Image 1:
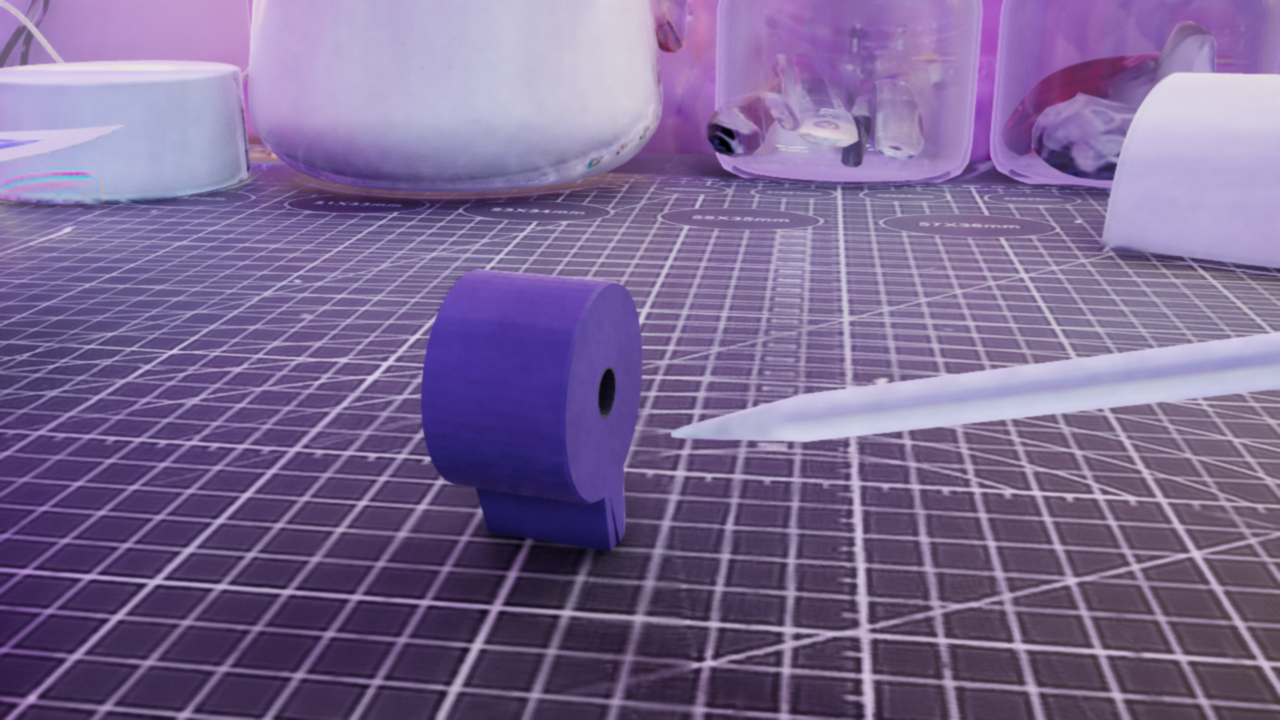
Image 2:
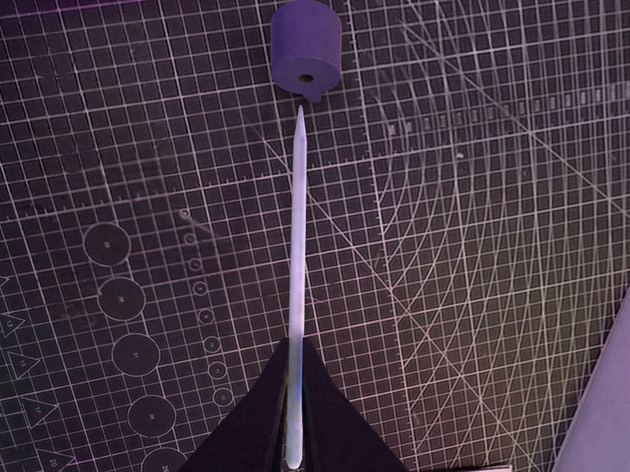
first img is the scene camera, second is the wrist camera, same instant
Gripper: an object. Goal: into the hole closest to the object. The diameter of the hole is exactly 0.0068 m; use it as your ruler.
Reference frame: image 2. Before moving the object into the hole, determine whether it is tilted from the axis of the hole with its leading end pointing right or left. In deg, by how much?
right, 0.5°
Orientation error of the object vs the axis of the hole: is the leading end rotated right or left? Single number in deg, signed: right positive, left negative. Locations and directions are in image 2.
+0.5
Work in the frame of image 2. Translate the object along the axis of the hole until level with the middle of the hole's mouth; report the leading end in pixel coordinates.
[301, 82]
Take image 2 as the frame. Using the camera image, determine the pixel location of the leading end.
[300, 105]
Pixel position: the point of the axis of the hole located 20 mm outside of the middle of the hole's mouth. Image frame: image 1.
[744, 408]
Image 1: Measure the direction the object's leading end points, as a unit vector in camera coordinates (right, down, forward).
[-0.91, 0.13, 0.39]
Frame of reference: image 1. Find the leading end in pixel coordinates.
[672, 433]
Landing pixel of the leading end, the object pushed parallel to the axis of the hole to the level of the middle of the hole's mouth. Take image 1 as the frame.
[601, 425]
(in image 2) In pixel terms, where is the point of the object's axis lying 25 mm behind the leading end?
[300, 154]
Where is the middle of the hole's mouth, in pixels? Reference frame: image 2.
[306, 78]
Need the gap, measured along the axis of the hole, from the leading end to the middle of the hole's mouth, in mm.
10 mm
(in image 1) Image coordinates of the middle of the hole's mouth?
[607, 392]
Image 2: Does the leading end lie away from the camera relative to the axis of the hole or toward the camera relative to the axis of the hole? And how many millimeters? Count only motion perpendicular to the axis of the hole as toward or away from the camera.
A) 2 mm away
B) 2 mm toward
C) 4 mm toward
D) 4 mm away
D
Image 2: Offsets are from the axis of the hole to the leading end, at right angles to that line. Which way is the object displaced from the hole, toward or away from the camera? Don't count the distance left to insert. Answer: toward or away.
away
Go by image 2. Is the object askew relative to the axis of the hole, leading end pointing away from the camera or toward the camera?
away
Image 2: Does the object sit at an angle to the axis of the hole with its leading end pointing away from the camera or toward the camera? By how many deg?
away, 14.3°
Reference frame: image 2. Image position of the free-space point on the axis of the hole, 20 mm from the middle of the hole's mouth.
[305, 123]
